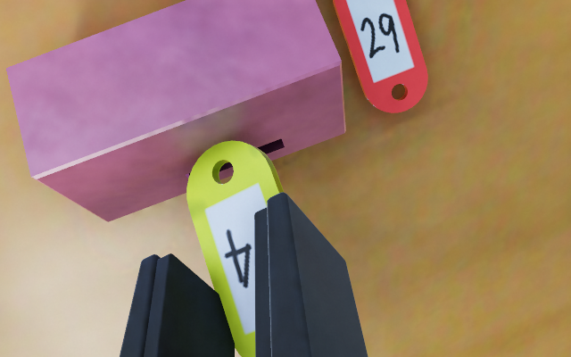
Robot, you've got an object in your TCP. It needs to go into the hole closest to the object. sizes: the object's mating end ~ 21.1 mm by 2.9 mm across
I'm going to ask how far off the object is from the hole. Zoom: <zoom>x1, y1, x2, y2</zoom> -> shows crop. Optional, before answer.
<zoom>50, 40, 320, 310</zoom>
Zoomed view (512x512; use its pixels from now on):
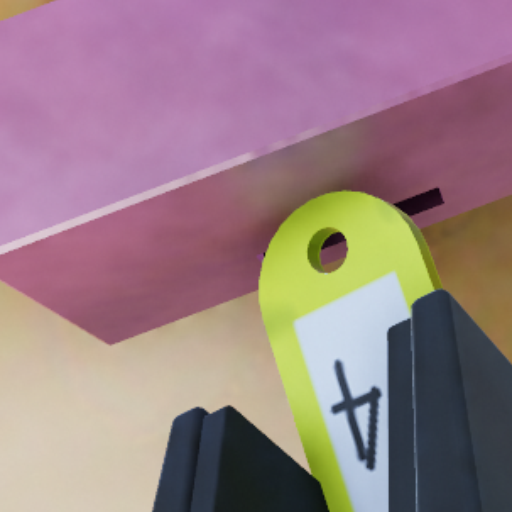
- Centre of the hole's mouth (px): (351, 229)
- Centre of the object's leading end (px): (316, 202)
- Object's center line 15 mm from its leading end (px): (356, 320)
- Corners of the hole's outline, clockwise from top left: (255, 255), (438, 186), (444, 203), (268, 269)
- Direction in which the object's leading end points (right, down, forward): [-0.33, -0.90, 0.29]
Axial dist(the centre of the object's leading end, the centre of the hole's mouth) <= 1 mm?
Yes
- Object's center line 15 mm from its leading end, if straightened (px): (356, 319)
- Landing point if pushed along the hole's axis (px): (316, 202)
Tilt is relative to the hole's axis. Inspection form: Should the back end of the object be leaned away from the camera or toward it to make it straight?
The back end should be leaned 1.5° toward the camera.
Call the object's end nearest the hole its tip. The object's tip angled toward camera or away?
toward
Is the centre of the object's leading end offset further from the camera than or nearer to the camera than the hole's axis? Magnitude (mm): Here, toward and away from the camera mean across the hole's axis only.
Nearer, 11.8 mm
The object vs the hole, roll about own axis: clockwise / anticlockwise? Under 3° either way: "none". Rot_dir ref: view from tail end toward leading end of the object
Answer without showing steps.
Anticlockwise
